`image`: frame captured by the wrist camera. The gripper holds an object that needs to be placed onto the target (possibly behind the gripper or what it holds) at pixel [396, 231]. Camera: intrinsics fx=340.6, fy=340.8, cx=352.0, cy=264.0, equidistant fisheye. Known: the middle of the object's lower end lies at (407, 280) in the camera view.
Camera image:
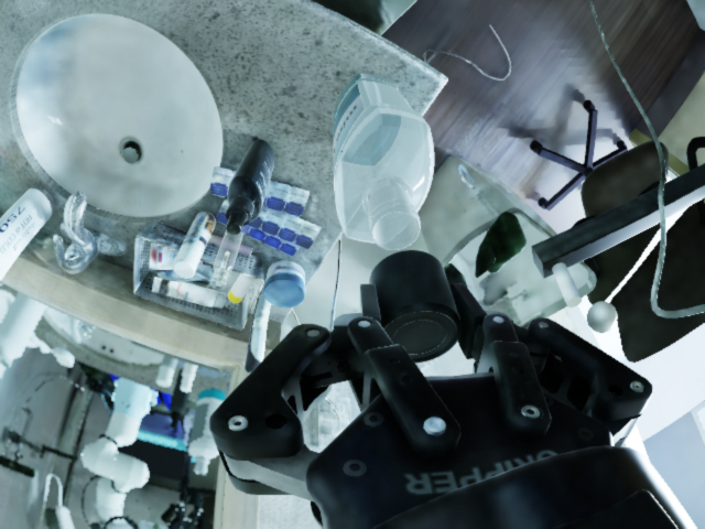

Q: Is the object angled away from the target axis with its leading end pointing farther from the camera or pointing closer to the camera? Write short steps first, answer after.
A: If it were straight, the object would be seen about 47° from end-on
It's seen about 41° from end-on
Its rear end leans 47 - 41 = 6° closer to the camera, so its leading end points farther from the camera
So: farther
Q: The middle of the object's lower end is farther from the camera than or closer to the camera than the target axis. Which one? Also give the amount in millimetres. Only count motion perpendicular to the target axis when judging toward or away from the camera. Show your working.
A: Leading end at (407, 280), target at (396, 231)
Gap along the axis ≈ 57.6 mm
Pushed straight on, it lands at (392, 219)
Its miss has a component of 12.9 px closer to the camera
Scale that way ≈ 1.17 px/mm
Offset = 12.9 / 1.17 = 11.0 mm
So: 11.0 mm closer
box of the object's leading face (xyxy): [369, 249, 444, 307]
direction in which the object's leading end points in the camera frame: [-0.01, -0.61, 0.79]
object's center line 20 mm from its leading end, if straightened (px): (413, 309)
